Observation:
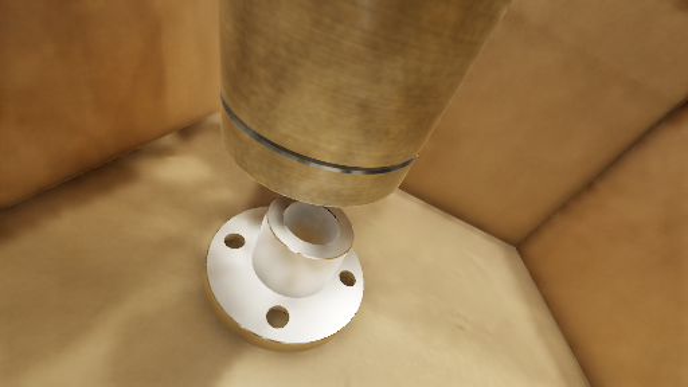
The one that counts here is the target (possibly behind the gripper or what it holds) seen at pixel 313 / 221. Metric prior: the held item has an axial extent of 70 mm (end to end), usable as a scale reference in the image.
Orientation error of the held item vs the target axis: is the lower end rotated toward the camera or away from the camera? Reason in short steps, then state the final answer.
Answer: If it were straight, the held item would be seen about 66° from end-on
It's seen about 57° from end-on
Its tail end leans 66 - 57 = 9° toward the camera, so its lower end points away from the camera
Answer: away
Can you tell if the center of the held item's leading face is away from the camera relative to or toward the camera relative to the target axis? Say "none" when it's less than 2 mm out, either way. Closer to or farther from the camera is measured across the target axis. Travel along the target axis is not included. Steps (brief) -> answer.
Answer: Lower end at (320, 139), target at (313, 221)
Gap along the axis ≈ 22.5 mm
Pushed straight on, it lands at (296, 197)
Its miss has a component of 14.5 px away from the camera
Scale that way ≈ 1.99 px/mm
Offset = 14.5 / 1.99 = 7.3 mm
Answer: away
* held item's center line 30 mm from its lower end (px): (353, 21)
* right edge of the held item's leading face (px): (403, 171)
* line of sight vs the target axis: 49 degrees
